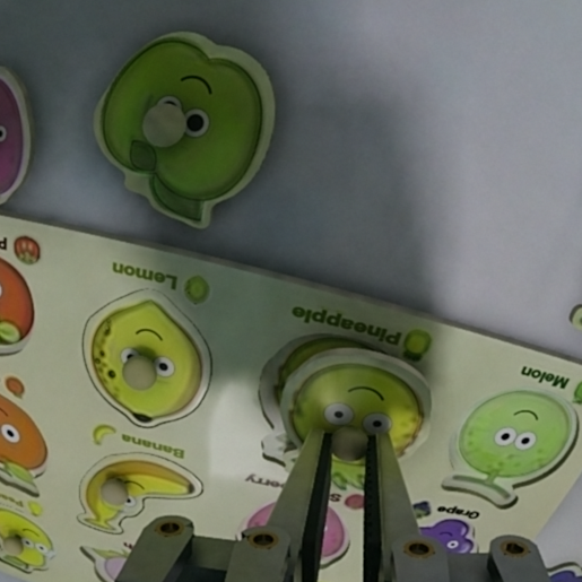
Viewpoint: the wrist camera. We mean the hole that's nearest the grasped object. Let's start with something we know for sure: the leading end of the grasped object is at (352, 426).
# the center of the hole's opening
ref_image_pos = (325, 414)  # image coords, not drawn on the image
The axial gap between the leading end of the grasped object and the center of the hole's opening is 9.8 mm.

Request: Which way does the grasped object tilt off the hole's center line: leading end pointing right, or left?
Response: Right
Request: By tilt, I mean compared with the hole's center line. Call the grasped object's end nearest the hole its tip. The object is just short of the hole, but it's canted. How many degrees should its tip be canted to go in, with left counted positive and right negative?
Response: +4°
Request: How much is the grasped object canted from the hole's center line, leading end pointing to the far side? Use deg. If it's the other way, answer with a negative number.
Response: -6
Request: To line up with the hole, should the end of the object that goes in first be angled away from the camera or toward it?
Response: away
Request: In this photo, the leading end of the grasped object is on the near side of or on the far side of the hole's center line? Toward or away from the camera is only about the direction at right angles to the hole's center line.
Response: Near side
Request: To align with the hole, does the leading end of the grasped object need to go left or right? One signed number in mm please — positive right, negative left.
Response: -9
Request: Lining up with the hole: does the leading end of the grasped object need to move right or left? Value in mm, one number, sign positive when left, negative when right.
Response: 9
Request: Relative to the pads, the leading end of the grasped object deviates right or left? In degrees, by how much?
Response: Right, 1°
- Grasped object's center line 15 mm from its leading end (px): (349, 458)
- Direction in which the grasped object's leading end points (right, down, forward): [0.06, -0.55, 0.83]
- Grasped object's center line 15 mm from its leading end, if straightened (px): (353, 455)
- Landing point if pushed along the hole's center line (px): (351, 410)
